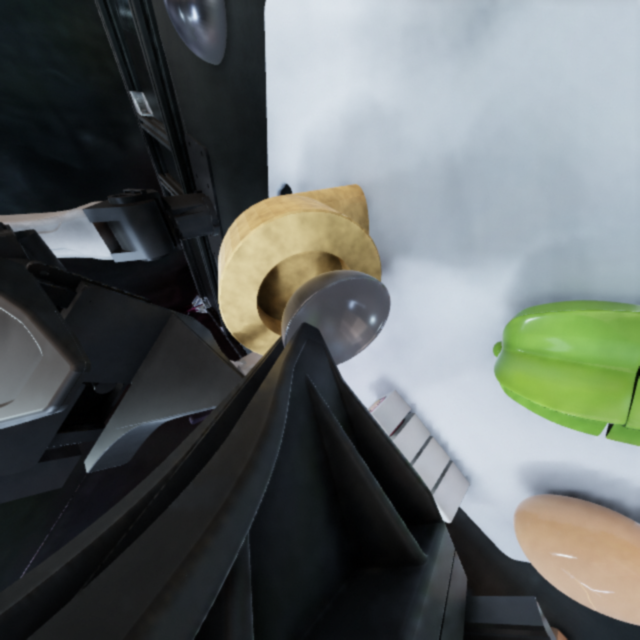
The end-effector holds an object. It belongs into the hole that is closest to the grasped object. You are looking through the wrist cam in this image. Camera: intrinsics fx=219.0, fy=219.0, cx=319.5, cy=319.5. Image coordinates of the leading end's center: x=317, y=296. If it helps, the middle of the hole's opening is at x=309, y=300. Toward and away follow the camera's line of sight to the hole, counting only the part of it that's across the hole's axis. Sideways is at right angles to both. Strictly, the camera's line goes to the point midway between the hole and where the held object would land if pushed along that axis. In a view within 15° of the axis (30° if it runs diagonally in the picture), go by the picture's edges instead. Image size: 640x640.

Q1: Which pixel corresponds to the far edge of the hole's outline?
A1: x=328, y=330

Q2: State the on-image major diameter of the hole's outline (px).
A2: 103

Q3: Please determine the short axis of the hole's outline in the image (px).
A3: 82

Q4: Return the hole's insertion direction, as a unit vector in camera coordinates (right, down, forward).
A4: [-0.34, -0.58, 0.74]

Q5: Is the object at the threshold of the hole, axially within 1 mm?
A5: Yes

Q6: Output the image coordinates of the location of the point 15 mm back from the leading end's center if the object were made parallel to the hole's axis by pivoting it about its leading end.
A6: x=327, y=313

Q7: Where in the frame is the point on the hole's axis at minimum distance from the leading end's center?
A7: x=309, y=300

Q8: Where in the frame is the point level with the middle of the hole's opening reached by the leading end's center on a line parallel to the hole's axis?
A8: x=316, y=296

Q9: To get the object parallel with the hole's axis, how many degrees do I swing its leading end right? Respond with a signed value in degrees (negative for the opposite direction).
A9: 2

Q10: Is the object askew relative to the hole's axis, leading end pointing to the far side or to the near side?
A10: Near side
